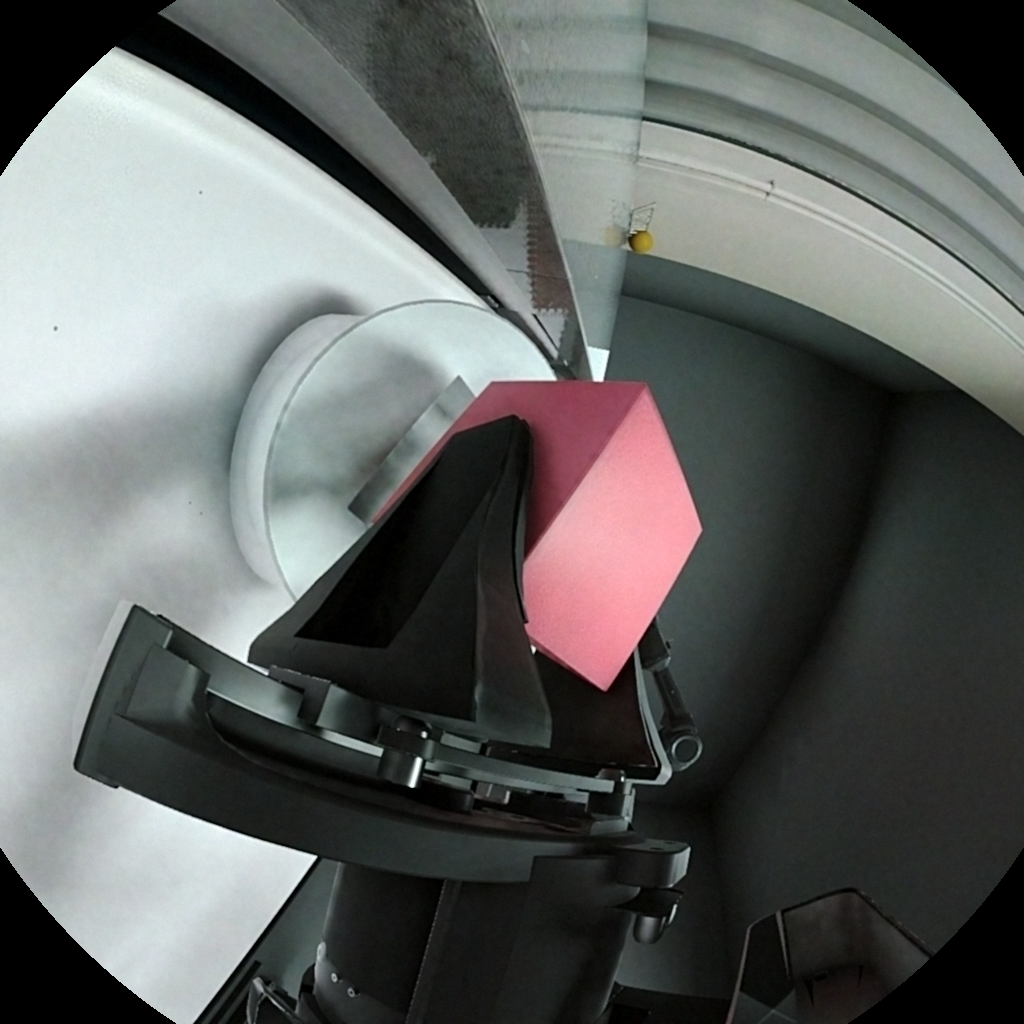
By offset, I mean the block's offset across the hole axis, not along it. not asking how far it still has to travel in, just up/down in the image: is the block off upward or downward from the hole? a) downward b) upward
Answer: a
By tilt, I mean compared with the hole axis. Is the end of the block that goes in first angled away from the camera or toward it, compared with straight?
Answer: away
